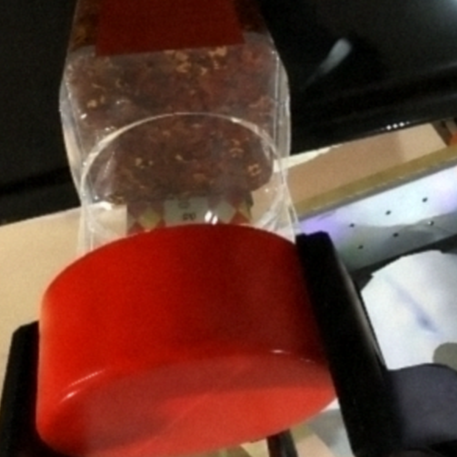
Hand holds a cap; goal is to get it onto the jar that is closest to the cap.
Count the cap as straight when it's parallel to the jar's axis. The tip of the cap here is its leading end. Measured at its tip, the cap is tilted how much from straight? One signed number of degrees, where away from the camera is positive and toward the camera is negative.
-9°

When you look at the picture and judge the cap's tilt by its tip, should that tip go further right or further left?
The tip should go further right.

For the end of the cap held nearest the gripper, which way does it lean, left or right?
right

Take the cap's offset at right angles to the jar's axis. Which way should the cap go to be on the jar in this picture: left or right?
right

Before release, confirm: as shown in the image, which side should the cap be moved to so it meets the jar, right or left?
Right

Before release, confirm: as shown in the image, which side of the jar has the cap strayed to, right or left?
Left
